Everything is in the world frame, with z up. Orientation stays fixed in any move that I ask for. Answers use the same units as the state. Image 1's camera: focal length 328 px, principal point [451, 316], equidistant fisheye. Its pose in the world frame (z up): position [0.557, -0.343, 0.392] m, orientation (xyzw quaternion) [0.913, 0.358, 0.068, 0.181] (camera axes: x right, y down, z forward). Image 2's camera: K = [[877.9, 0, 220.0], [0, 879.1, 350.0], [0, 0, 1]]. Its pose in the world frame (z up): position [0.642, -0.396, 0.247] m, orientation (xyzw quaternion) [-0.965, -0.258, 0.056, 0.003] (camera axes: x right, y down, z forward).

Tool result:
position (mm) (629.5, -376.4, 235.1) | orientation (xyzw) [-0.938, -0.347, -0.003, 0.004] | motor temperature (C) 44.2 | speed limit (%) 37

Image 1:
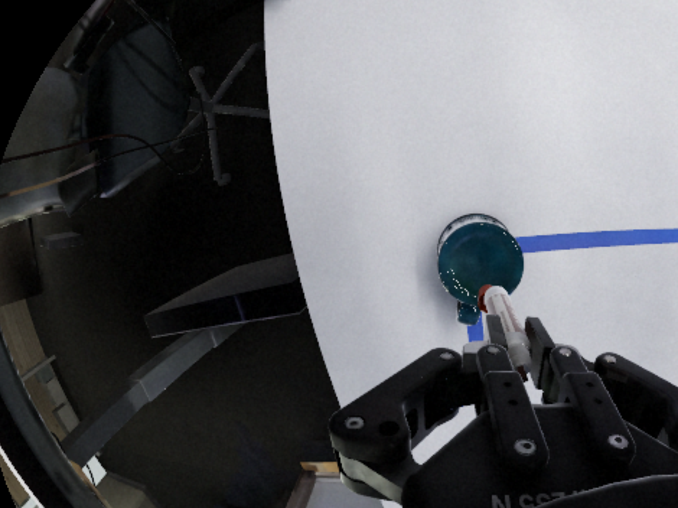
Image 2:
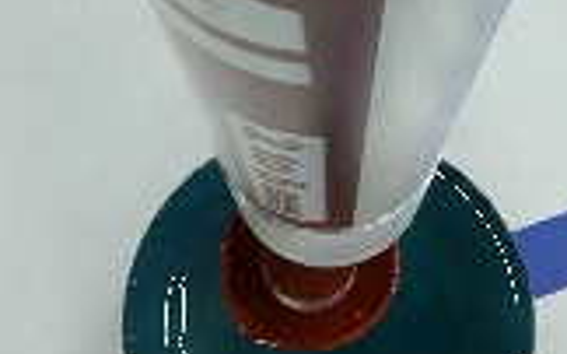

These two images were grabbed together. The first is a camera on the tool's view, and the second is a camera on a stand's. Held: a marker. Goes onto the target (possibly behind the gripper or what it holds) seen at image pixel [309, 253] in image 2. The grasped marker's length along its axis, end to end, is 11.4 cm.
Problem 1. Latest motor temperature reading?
44.2 C
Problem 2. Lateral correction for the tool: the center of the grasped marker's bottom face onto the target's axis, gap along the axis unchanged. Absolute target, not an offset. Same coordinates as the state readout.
(631.5, -383.6, 235.1)
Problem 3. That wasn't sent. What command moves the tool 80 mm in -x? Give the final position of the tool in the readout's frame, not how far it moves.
(549.5, -376.4, 235.1)
